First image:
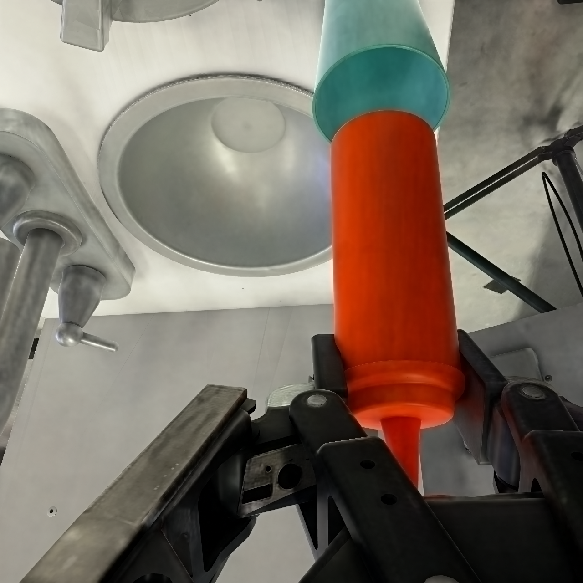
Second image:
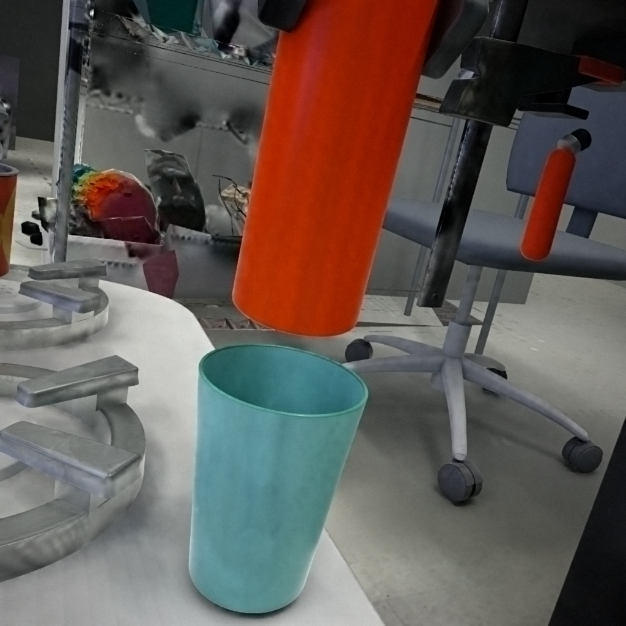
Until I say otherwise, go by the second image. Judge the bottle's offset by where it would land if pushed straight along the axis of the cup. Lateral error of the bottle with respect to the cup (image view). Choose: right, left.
Left

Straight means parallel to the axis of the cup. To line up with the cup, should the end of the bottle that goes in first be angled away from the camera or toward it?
toward

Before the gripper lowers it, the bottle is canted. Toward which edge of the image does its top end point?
Right

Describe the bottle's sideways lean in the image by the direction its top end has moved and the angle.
Right, 2°

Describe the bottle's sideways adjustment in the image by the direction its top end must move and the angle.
Left, 2°
